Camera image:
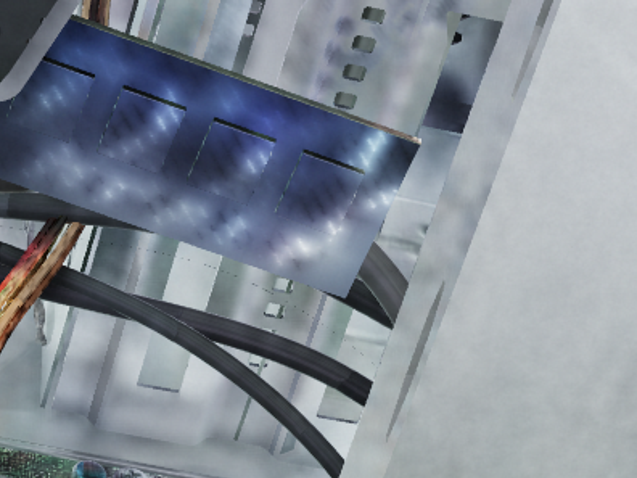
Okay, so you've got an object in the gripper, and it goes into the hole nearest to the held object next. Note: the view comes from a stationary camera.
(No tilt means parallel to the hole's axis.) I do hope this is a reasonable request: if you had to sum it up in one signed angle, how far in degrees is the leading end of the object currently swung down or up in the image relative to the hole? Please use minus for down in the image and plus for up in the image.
-8°
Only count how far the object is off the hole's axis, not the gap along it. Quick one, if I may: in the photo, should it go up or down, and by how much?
Down, 19 mm
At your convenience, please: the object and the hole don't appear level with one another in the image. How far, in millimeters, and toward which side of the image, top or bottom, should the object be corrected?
Toward the bottom, 19 mm
